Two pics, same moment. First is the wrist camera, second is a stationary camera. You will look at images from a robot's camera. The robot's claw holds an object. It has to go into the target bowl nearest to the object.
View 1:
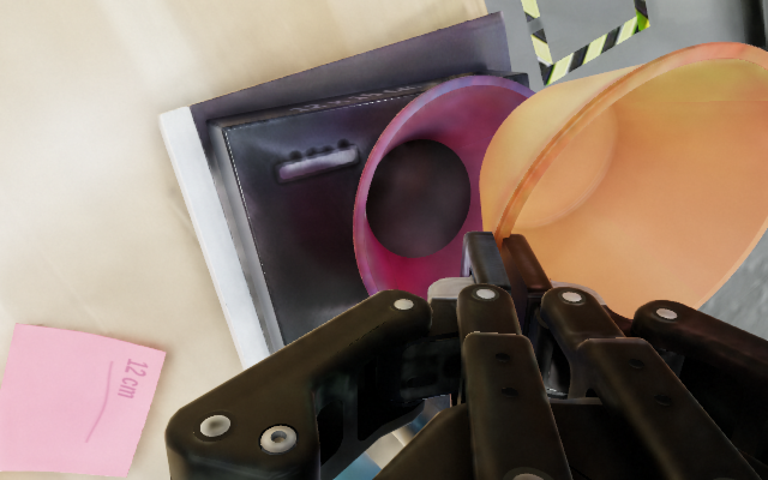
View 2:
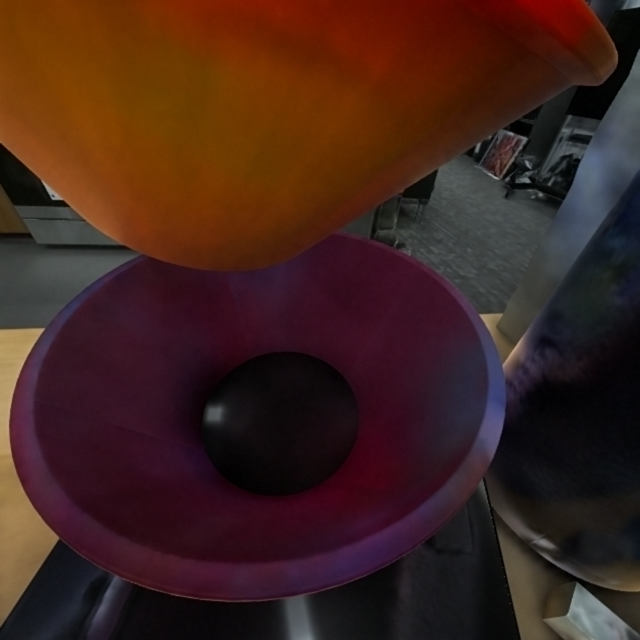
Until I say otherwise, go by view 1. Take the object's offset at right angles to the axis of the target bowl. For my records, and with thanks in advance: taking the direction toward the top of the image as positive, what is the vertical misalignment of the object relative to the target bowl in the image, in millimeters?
+29.1 mm
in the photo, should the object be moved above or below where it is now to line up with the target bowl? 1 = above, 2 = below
2
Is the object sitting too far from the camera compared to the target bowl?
Yes
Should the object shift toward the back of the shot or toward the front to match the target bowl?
Toward the front
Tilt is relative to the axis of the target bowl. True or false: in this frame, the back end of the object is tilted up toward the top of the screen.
False
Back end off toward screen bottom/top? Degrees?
Toward screen bottom, 21°
